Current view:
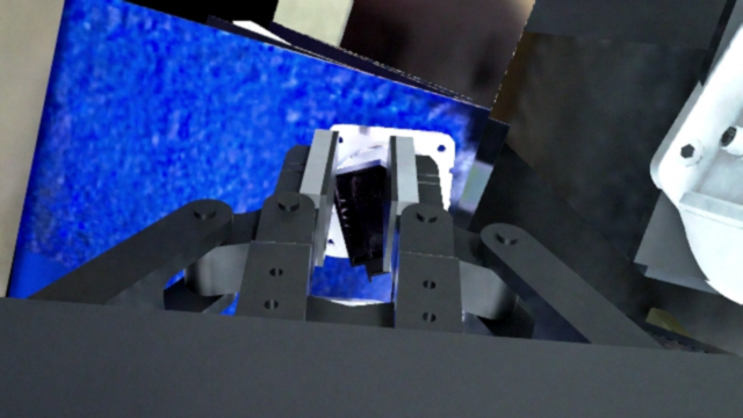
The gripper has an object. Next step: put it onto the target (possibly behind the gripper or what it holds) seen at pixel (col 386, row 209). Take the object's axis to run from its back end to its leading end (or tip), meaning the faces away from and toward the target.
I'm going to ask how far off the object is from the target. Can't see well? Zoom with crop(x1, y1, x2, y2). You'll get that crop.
crop(230, 50, 550, 370)
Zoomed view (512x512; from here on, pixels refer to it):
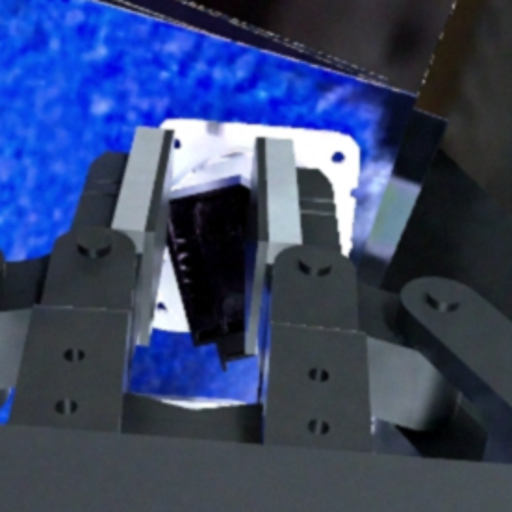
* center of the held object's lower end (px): (224, 265)
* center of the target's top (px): (249, 254)
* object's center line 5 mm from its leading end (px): (223, 273)
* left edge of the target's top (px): (147, 257)
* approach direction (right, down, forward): [0.00, -0.28, 0.96]
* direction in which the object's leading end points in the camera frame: [0.00, -0.29, 0.96]
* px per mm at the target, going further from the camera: 4.7
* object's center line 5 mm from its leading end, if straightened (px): (223, 273)
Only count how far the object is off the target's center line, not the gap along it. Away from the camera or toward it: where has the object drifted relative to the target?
Toward it
